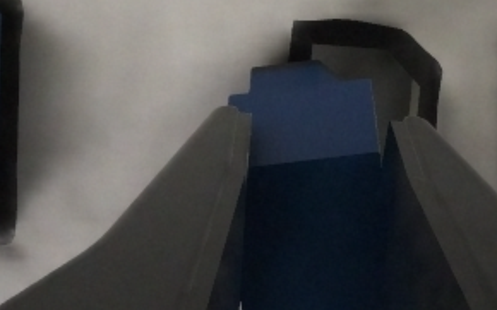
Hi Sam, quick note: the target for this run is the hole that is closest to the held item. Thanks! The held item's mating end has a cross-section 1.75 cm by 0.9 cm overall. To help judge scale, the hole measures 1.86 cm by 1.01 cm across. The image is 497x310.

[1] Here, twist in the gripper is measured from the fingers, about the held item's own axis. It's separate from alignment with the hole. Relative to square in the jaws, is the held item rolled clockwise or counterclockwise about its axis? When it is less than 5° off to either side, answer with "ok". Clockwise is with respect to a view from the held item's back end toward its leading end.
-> counterclockwise

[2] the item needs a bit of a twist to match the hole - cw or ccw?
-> cw

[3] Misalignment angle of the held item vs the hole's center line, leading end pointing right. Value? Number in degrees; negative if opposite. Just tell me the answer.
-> 0

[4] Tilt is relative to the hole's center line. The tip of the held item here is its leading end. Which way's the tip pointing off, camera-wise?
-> Toward the camera.
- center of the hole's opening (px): x=359, y=146
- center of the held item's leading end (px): x=315, y=153
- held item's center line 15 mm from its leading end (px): x=316, y=228
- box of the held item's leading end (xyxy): [252, 61, 371, 246]
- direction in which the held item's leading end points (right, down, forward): [0.03, -0.27, 0.96]
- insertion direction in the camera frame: [0.03, -0.21, 0.98]
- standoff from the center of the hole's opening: 1.9 mm
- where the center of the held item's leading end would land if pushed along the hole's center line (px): x=314, y=145
